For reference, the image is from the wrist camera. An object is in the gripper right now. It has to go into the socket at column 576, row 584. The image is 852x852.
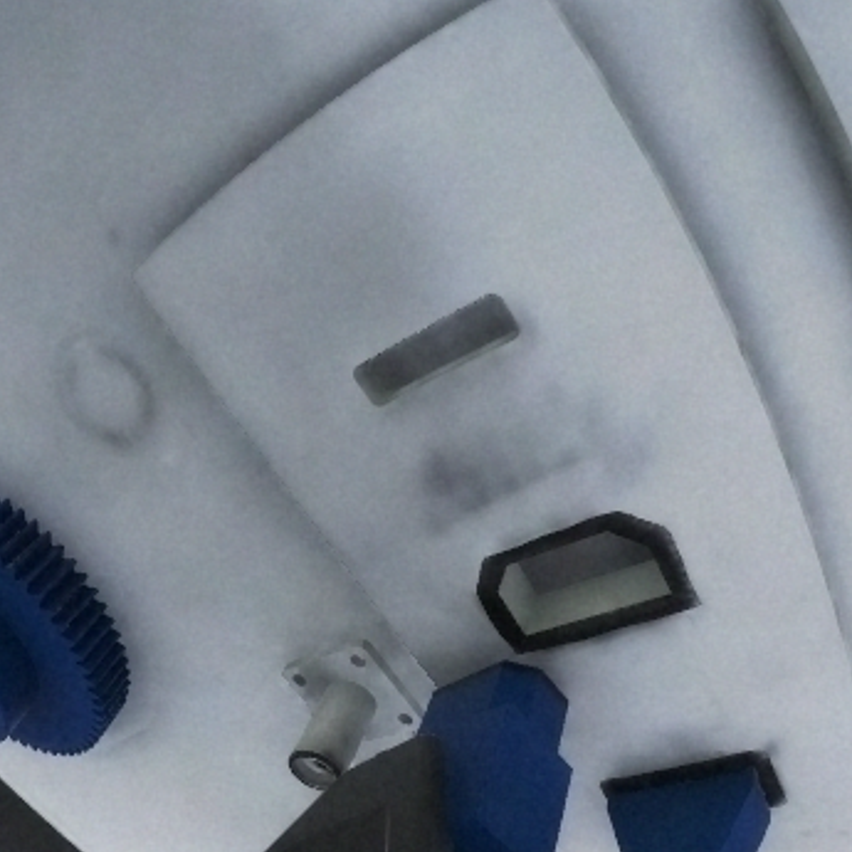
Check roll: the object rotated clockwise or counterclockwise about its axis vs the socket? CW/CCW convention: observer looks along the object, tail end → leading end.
Counterclockwise

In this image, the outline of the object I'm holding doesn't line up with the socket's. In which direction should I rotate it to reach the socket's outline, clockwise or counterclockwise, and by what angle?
Clockwise, 8°.

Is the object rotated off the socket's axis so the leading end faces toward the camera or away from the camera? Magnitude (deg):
0 degrees

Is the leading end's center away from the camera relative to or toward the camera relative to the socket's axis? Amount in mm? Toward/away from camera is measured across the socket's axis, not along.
Away, 19 mm
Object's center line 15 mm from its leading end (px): (459,795)
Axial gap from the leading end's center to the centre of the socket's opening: 2 mm
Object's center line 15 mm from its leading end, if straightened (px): (458,796)
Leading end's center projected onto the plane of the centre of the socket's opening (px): (495,686)
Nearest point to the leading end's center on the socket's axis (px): (573,598)
